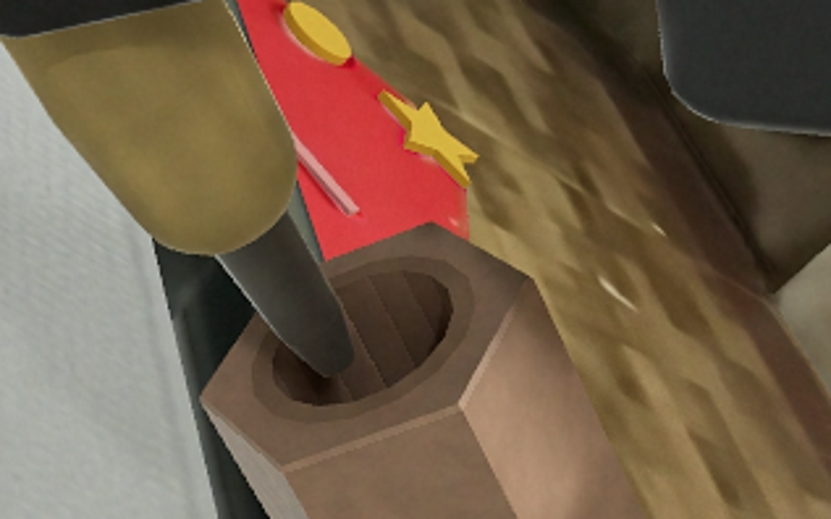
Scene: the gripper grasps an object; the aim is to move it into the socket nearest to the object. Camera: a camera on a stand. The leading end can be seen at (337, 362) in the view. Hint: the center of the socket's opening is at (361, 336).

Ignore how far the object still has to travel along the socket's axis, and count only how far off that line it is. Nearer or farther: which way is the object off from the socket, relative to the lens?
Nearer

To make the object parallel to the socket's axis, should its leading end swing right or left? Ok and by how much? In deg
4° left

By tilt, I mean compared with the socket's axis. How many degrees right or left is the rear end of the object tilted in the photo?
4° left.
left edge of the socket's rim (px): (274, 383)
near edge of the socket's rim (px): (389, 387)
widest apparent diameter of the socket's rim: 194 px
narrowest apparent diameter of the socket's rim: 110 px
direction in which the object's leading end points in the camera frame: [0.47, 0.75, 0.47]

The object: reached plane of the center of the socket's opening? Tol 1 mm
yes
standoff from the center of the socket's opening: 0.5 mm
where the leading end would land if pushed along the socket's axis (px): (339, 366)
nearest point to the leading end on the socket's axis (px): (359, 331)
